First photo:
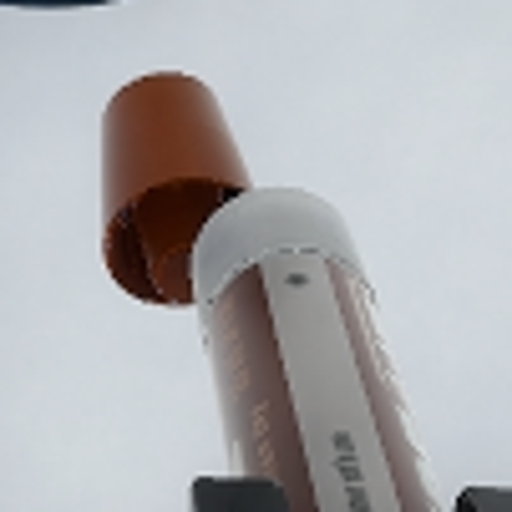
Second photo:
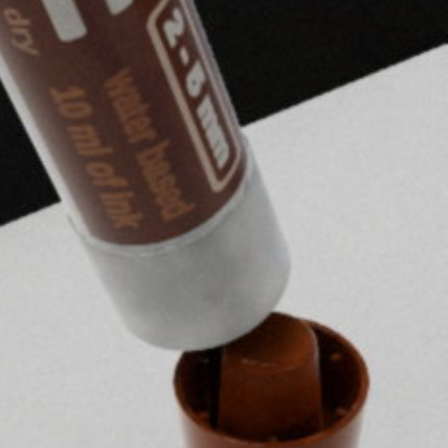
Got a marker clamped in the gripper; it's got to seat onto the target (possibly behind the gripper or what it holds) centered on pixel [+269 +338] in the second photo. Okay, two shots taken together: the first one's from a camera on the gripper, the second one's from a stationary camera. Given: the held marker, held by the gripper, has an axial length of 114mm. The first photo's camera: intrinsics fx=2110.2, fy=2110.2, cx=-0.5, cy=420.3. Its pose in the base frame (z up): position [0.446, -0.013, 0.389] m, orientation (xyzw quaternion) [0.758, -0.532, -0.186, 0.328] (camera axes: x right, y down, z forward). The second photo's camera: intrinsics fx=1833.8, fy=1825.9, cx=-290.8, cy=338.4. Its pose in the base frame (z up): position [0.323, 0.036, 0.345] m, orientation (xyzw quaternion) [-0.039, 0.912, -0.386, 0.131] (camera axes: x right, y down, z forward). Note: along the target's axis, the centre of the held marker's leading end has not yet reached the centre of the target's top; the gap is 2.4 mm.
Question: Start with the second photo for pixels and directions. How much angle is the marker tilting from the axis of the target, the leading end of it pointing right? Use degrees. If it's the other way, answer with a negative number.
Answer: 13
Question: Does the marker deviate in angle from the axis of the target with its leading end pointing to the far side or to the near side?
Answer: Far side
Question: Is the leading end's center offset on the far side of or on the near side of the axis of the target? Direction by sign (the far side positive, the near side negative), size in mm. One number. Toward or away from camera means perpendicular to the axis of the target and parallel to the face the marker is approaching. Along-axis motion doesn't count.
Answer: 6.2
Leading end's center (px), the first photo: (273, 262)
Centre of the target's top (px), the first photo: (193, 277)
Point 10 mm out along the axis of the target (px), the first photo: (205, 338)
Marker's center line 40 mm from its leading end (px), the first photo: (320, 444)
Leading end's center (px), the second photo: (200, 279)
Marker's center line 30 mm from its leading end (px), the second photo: (113, 80)
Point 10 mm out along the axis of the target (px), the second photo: (269, 262)
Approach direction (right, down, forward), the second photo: [0.21, 0.71, 0.67]
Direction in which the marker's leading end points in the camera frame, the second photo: [0.44, 0.57, 0.70]
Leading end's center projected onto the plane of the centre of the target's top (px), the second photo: (200, 296)
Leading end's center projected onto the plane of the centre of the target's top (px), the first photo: (270, 248)
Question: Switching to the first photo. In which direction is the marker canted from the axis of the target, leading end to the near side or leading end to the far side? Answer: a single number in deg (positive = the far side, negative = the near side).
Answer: 16
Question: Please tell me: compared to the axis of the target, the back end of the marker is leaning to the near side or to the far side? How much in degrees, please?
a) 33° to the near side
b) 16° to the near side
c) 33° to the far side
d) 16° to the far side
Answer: b
